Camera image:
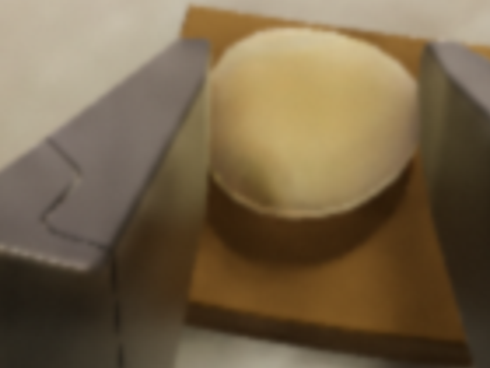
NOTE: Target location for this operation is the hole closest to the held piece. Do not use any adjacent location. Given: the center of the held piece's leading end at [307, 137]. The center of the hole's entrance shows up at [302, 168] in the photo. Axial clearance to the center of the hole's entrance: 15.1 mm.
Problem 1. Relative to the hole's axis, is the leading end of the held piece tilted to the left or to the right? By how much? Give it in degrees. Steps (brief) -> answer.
Leading end at [307, 137]
10 mm back along its center line: [313, 88]
If it were straight, that would be at [309, 100]
The difference has a component of 3.2 px to the right
At about 8.55 px/mm, that's 3.2 / 8.55 = 0.4 mm
Its rear end leans asin(0.4 / 10) = 2° that way, so its leading end points to the left
So: 2 degrees left
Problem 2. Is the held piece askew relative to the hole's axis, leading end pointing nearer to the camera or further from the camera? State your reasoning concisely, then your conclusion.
If it were straight, the held piece would be seen about 27° from end-on
It's seen about 36° from end-on
Its rear end leans 36 - 27 = 9° further from the camera, so its leading end points nearer to the camera
So: Nearer
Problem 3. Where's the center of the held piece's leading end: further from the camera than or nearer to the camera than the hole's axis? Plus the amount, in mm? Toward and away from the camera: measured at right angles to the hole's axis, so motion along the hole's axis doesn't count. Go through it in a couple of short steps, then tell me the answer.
Leading end at [307, 137], hole at [302, 168]
Gap along the axis ≈ 15.1 mm
Pushed straight in, it lands at [305, 185]
Its miss has a component of 16.8 px nearer to the camera
Scale that way ≈ 6.37 px/mm
Offset = 16.8 / 6.37 = 2.6 mm
So: 2.6 mm nearer
